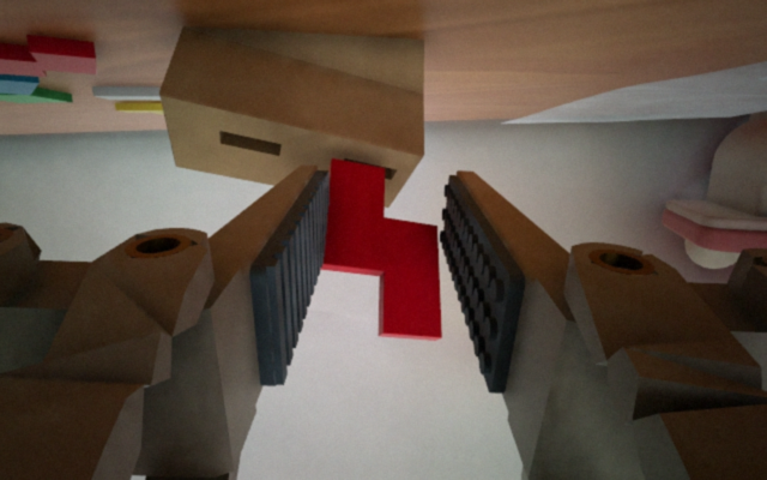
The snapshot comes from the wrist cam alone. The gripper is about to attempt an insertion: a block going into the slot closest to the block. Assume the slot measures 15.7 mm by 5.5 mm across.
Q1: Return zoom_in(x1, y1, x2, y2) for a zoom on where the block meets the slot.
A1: zoom_in(210, 80, 490, 360)
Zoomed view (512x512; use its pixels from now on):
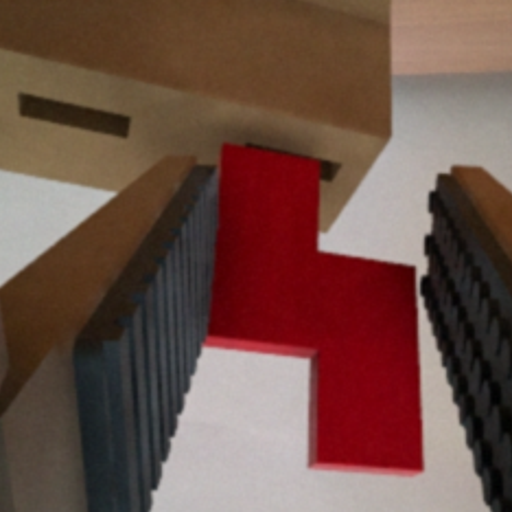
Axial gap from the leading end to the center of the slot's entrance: 3.7 mm
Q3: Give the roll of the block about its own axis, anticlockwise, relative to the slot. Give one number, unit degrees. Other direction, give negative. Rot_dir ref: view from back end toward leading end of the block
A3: +1
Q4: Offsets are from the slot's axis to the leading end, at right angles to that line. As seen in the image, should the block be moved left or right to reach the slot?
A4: Right
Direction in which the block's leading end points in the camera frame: [0.02, -0.91, 0.41]
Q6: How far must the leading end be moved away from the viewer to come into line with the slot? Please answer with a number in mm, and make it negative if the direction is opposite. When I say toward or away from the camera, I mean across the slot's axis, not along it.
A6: +5.8
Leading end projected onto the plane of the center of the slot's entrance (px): (270, 139)
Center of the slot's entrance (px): (290, 163)
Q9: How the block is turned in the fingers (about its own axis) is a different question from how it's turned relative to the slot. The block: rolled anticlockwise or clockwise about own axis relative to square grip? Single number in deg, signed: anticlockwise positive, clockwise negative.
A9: -16
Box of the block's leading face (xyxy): [217, 141, 320, 175]
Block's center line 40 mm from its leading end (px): (255, 423)
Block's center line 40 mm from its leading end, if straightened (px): (249, 421)
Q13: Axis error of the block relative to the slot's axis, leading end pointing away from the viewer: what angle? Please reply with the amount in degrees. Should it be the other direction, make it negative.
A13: -2
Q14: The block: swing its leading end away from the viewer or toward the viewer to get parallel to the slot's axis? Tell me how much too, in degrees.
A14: Away, 2°
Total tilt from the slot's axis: 2°
